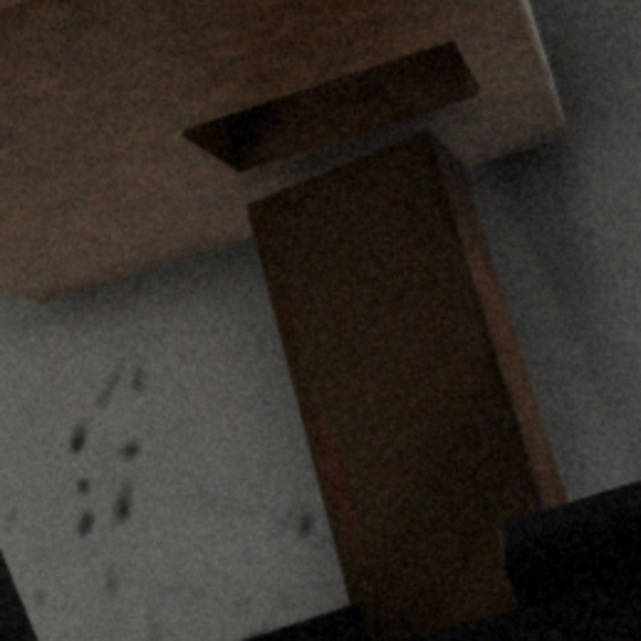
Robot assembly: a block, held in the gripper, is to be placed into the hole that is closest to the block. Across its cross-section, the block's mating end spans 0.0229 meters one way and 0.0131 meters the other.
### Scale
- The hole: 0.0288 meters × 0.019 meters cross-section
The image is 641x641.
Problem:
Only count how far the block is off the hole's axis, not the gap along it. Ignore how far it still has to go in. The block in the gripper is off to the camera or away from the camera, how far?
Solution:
Away from the camera, 14.1 mm.

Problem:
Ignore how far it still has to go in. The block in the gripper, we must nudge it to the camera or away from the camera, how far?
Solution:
To the camera, 14.1 mm.

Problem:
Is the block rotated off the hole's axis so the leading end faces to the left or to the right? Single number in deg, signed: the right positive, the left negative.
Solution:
-1.0

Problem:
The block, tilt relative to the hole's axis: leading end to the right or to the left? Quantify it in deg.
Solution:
1.0° left

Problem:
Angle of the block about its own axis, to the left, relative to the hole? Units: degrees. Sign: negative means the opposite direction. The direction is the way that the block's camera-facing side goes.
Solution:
6.9

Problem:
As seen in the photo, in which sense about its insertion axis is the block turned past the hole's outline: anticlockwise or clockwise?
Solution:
anticlockwise

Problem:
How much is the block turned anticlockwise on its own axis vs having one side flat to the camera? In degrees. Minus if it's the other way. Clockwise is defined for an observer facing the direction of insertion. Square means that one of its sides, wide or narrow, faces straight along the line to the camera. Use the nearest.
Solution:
16.3

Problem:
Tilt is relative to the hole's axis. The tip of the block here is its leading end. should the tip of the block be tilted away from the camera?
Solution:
no

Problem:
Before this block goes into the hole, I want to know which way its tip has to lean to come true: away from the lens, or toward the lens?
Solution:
Toward the lens
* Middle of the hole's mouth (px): (338, 111)
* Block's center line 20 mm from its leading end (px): (404, 346)
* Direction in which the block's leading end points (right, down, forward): [-0.28, -0.91, 0.29]
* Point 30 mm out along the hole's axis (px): (414, 389)
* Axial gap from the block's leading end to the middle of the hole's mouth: 3.8 mm
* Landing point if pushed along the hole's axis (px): (346, 150)
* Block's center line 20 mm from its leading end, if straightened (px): (402, 350)
